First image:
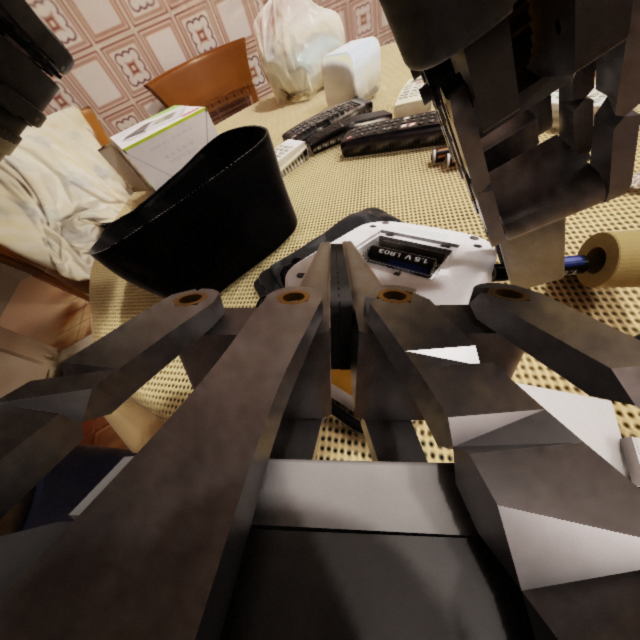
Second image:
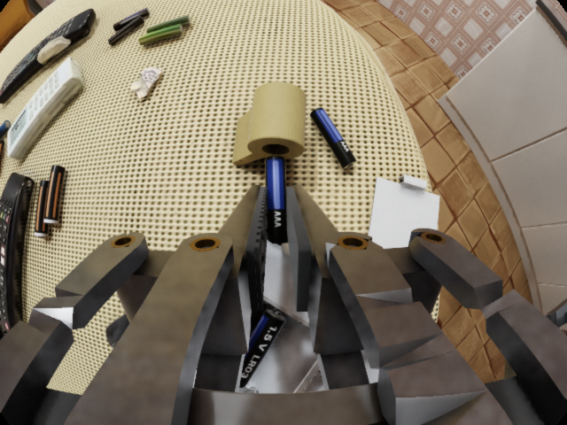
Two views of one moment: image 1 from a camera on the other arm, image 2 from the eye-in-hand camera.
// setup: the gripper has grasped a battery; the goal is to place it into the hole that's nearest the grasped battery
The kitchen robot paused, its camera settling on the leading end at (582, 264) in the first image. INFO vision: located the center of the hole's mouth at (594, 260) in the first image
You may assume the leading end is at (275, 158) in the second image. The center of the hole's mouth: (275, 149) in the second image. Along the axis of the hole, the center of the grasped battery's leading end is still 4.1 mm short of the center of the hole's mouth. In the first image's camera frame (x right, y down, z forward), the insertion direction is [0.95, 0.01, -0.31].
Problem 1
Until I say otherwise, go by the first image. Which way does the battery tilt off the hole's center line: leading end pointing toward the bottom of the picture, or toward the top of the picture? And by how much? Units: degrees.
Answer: Up, 3.5 deg
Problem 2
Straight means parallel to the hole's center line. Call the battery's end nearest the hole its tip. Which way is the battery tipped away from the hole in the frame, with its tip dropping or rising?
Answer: rising
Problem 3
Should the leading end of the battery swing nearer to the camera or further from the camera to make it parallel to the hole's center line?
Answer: Nearer
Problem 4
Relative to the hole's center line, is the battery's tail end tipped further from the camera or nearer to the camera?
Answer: Nearer
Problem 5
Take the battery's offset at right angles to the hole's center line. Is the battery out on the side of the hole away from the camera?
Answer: Yes
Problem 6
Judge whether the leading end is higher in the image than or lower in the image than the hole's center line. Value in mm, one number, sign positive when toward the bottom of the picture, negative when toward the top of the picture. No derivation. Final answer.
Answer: 1.7
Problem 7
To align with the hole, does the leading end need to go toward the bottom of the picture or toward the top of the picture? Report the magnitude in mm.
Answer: Up, 1.7 mm
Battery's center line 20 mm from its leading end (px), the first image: (539, 268)
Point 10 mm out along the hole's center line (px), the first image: (571, 261)
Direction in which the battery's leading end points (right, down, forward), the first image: [0.97, -0.06, -0.24]
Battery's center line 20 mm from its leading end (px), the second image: (276, 196)
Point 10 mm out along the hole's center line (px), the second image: (274, 168)
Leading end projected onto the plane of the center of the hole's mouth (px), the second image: (275, 151)
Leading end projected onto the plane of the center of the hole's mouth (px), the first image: (591, 263)
